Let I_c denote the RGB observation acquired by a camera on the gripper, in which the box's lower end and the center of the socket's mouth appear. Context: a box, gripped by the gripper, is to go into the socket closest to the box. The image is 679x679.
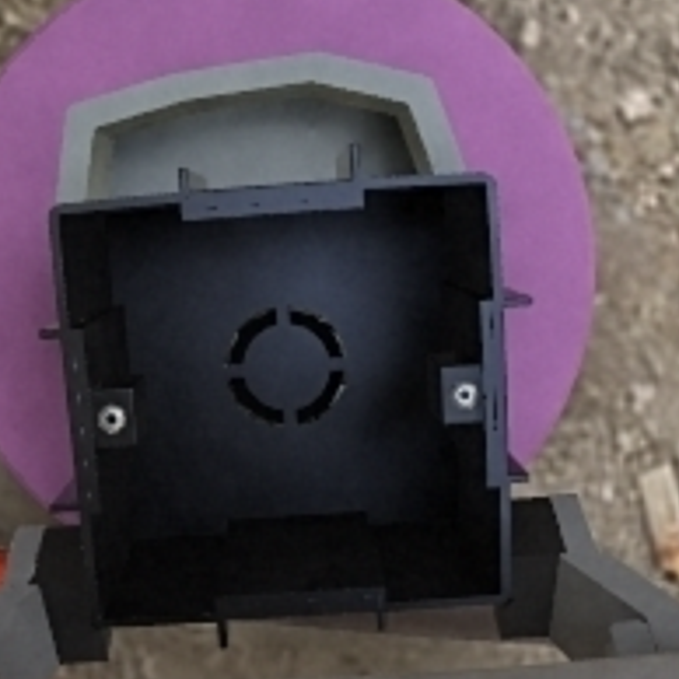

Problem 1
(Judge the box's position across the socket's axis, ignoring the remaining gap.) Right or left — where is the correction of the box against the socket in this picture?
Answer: Left

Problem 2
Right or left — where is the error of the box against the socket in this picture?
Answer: Right

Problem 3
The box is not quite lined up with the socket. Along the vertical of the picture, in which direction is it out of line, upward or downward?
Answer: Downward
